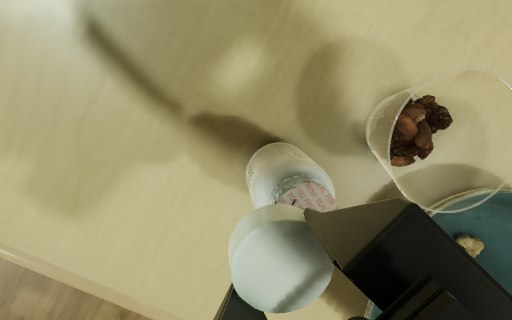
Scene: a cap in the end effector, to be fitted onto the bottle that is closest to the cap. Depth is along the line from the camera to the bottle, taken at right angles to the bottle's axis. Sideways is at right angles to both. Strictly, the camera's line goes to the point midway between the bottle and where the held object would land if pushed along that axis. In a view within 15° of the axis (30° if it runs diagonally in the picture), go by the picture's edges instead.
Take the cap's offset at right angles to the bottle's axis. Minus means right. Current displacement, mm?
21 mm
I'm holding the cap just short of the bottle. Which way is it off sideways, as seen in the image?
Left.
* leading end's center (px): (276, 248)
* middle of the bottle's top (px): (307, 216)
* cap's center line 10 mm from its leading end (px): (280, 259)
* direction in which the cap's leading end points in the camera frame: [-0.12, -0.24, 0.96]
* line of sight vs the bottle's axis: 28 degrees
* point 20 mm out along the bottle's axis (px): (318, 233)
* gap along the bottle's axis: 23 mm
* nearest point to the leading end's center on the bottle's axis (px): (320, 236)
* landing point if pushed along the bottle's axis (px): (268, 227)
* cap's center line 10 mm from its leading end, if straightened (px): (280, 259)
